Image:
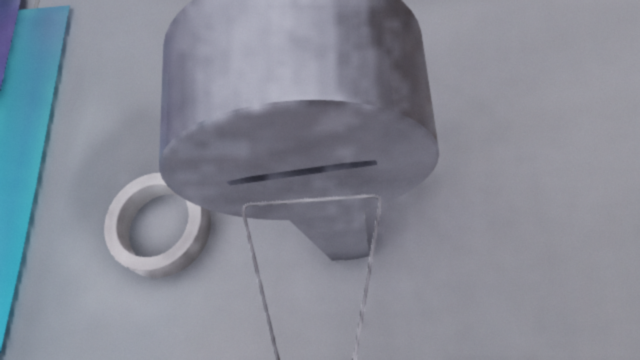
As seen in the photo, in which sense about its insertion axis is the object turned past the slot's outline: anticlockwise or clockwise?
clockwise
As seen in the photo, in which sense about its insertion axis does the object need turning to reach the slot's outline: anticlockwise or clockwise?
anticlockwise
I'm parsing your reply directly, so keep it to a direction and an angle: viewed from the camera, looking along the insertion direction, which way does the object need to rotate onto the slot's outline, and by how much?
counterclockwise 7.9°
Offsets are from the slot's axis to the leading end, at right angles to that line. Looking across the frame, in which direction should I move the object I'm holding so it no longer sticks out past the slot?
To the left.
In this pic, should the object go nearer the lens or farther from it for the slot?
Nearer
